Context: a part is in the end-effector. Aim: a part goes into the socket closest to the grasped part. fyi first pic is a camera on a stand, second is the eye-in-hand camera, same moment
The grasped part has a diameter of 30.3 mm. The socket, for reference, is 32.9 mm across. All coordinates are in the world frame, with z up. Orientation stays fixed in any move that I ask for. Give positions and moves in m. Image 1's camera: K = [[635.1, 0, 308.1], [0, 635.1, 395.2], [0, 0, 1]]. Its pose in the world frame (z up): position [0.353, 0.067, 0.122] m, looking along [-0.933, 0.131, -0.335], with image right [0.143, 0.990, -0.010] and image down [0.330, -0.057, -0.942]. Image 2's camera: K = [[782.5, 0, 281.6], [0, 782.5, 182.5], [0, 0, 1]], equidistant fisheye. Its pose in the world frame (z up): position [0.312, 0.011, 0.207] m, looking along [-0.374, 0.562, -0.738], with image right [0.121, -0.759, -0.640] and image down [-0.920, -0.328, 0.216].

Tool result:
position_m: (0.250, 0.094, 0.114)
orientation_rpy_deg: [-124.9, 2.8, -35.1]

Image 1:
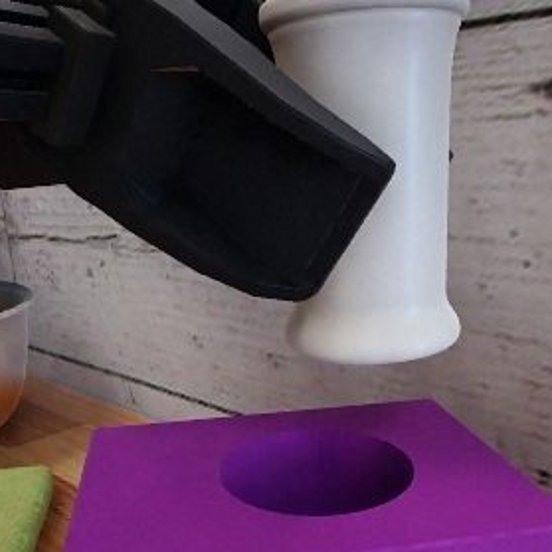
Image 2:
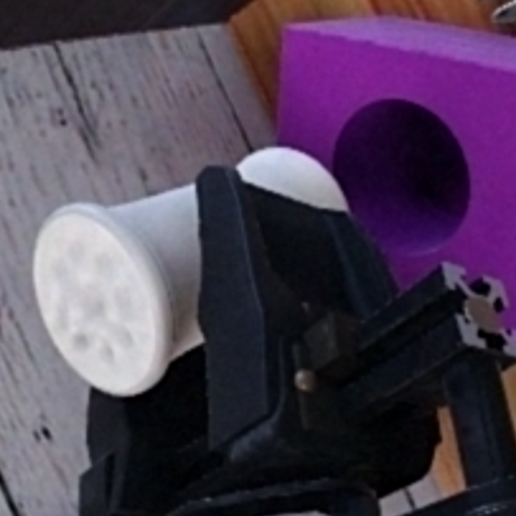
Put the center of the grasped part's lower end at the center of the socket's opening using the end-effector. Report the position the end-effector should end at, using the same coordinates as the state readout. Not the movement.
(0.259, 0.083, 0.094)
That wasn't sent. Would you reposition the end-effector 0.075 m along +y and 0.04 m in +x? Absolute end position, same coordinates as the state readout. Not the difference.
(0.290, 0.169, 0.114)
